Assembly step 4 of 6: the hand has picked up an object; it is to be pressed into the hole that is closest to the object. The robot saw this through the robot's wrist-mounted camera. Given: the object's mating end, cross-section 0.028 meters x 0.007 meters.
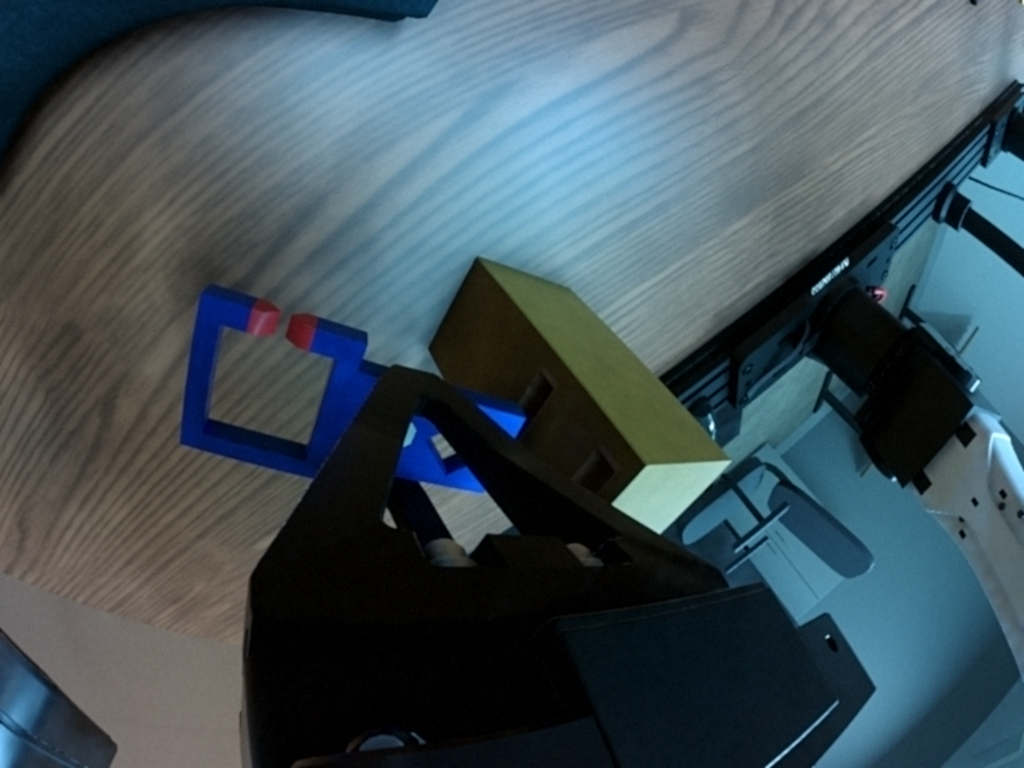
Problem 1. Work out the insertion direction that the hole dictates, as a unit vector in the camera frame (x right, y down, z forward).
[0.76, 0.11, 0.64]

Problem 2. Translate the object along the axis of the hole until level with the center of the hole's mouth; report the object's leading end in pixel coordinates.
(519, 451)

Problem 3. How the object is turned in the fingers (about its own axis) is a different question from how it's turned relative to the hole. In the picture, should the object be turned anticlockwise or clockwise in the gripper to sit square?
clockwise

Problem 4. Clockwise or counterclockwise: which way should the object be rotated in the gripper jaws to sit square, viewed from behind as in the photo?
Clockwise

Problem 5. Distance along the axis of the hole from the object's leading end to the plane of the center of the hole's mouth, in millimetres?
7.1 mm

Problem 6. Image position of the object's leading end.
(500, 450)

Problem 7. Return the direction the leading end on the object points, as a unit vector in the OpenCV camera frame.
[0.85, 0.26, 0.45]

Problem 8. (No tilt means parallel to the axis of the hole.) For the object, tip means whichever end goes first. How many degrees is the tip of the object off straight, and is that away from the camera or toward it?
12°, toward the camera

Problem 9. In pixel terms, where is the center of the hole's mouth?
(521, 416)

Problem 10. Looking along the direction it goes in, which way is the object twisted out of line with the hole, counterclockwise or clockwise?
It's twisted 8° counterclockwise out of line.

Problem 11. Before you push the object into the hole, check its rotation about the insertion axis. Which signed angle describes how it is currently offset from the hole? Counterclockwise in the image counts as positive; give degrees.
+8°

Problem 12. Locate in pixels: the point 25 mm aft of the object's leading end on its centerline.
(418, 431)

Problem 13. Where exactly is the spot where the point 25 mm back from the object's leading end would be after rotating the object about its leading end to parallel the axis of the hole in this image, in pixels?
(424, 447)

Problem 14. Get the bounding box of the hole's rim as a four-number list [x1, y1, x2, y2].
[492, 370, 554, 460]

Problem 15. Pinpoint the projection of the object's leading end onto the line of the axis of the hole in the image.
(503, 415)

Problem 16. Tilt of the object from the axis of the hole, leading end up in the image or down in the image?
Down

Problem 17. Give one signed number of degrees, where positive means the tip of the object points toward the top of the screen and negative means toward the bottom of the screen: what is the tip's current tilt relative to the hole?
-10

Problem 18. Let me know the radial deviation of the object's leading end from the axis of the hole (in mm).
10.1
